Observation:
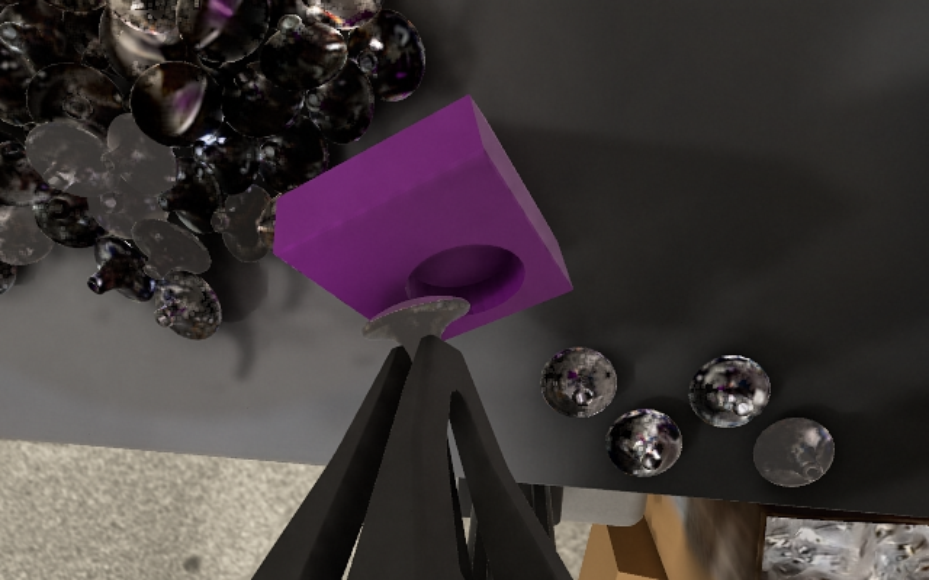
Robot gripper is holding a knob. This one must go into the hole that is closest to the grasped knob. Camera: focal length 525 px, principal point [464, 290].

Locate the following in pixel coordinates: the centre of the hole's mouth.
[466, 283]
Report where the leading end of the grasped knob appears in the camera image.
[412, 302]
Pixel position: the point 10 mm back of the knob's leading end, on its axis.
[421, 337]
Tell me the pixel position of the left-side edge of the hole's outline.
[406, 292]
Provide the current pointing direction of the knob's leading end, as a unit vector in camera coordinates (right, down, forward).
[-0.27, -0.94, 0.22]
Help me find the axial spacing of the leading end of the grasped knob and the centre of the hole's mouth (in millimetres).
4
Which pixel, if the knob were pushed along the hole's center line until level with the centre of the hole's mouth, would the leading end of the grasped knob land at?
[410, 289]
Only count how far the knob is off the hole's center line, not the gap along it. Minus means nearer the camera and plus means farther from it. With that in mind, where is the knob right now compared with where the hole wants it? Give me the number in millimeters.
-1 mm
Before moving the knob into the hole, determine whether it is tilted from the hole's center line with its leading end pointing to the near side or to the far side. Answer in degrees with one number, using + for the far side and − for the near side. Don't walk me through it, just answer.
-21
